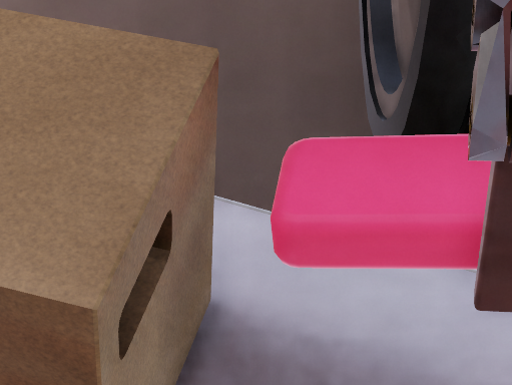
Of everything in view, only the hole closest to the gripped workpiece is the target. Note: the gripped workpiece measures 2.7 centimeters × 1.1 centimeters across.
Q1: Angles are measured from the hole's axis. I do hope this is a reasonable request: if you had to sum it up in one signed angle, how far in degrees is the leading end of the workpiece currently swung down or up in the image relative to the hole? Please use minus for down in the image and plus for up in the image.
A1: -12.6°
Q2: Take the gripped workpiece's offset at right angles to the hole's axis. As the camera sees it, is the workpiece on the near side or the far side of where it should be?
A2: the far side
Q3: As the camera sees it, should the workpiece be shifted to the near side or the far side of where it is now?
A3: the near side
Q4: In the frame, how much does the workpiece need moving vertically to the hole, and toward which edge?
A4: 19.2 mm, toward the bottom edge
